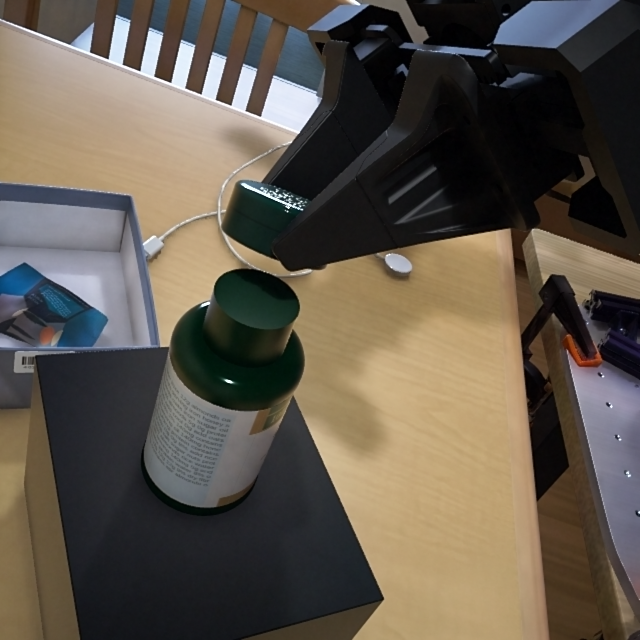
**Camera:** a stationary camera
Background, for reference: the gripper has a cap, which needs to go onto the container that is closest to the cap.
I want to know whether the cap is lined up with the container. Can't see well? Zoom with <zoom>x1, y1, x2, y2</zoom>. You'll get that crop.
<zoom>170, 180, 400, 410</zoom>
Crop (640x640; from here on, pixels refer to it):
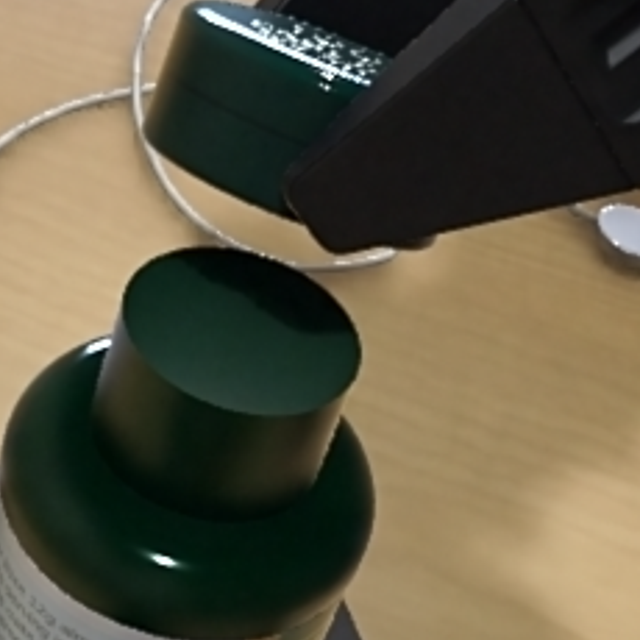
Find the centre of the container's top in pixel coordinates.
[243, 327]
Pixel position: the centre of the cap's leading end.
[288, 187]
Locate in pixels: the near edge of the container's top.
[216, 406]
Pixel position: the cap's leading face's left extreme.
[139, 129]
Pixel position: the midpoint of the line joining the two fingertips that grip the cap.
[261, 179]
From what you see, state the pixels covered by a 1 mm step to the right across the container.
8.0
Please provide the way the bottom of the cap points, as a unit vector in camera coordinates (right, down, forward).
[-0.37, 0.89, 0.25]
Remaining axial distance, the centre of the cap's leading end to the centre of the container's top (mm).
13.9 mm
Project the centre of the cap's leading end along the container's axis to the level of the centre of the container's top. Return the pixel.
[259, 270]
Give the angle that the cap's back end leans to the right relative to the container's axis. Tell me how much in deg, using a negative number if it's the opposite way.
+2
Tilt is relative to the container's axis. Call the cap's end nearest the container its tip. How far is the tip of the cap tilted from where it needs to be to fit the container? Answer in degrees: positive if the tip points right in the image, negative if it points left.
-2°
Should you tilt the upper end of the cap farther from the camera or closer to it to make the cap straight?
closer
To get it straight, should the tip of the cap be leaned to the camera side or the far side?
Lean it 25° to the far side.
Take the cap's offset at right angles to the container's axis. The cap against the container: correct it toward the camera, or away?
toward the camera
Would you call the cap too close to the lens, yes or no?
No
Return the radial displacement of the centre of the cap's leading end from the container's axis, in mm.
12.1 mm
